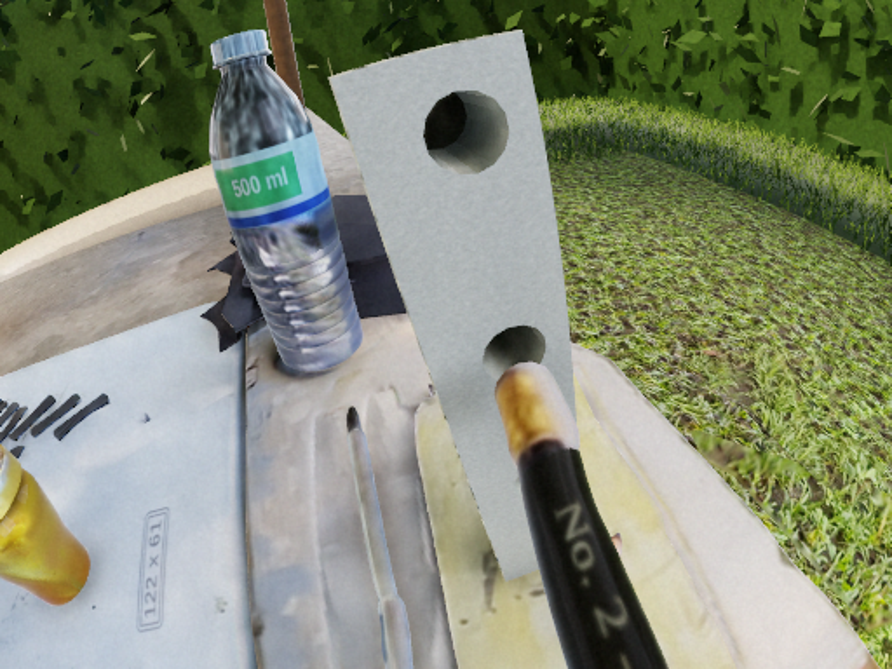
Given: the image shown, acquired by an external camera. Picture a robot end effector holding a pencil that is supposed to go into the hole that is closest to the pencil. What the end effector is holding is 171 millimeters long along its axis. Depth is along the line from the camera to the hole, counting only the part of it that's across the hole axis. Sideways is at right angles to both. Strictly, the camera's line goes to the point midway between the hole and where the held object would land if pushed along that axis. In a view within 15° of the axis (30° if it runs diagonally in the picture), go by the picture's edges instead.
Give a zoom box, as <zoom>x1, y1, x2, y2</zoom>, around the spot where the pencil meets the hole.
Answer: <zoom>420, 250, 760, 590</zoom>
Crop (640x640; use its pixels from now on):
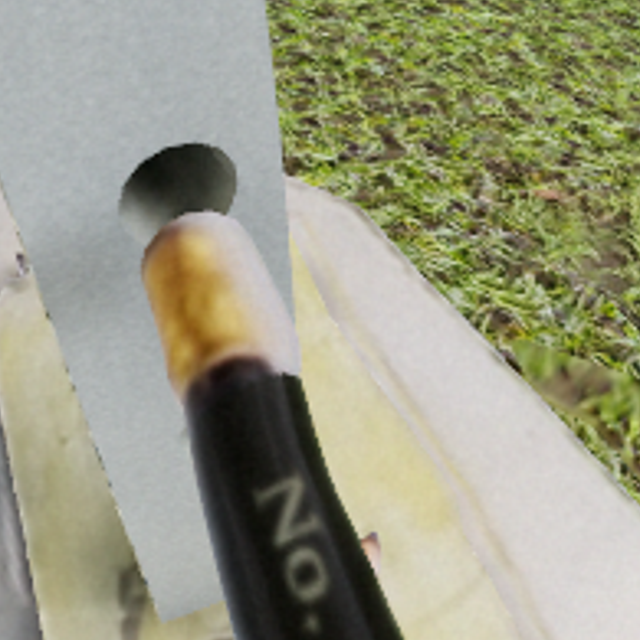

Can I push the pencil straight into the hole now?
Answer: Not yet. Swing the pencil's back end 3.8° to the right and 11.6° further from the camera, pivoting on its leading end. Move the pencil 2 mm to the right. Then push it straight in.

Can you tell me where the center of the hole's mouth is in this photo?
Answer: (179,197)

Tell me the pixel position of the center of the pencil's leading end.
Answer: (195,259)

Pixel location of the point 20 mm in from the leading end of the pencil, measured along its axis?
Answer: (248,383)

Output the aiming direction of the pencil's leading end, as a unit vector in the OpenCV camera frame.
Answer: [-0.08, -0.42, 0.91]

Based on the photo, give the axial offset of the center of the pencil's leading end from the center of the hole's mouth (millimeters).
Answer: 9

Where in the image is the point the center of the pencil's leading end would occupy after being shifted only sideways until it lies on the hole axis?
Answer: (211,249)

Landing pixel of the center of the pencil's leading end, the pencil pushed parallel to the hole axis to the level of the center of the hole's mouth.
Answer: (164,207)

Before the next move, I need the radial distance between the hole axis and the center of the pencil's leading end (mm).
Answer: 2
